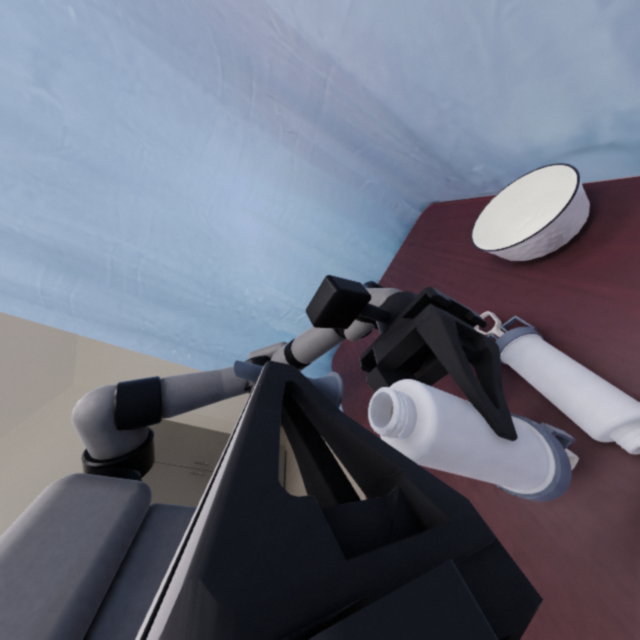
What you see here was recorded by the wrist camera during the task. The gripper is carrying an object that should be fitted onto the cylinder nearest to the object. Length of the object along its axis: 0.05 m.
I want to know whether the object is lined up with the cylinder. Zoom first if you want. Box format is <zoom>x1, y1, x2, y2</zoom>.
<zoom>210, 290, 440, 520</zoom>
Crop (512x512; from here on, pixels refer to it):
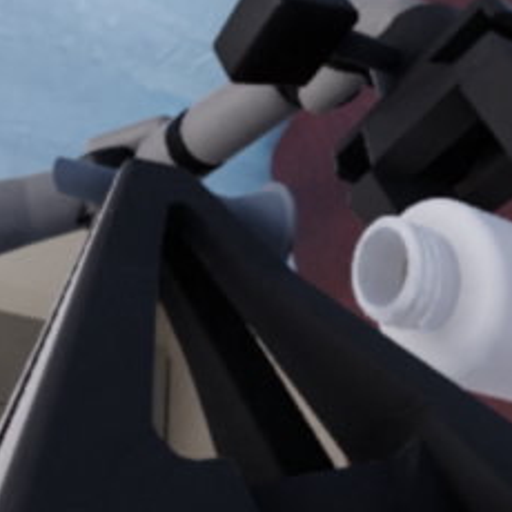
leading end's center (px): (267, 232)
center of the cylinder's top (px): (380, 265)
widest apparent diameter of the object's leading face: 104 px
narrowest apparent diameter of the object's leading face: 51 px
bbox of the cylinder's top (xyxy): [349, 214, 417, 321]
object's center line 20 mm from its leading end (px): (189, 210)
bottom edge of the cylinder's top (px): (370, 319)
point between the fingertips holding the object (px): (145, 183)
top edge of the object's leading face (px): (279, 183)
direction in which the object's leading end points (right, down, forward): [0.86, 0.36, 0.37]
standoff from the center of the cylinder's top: 32.1 mm
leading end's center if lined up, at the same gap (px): (268, 229)
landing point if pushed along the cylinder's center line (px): (380, 267)
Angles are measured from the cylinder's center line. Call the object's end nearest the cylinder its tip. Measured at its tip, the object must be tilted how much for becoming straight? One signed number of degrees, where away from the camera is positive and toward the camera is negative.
-4.9°
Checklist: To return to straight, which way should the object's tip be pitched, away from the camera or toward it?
The tip should be pitched 4.9° toward the camera.
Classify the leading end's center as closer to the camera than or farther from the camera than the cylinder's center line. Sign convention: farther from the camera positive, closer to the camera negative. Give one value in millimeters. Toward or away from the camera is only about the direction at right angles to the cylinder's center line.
0.2
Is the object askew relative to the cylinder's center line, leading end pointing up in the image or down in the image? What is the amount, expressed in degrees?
1.7° up
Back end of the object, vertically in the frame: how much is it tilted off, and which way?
1.7°, down
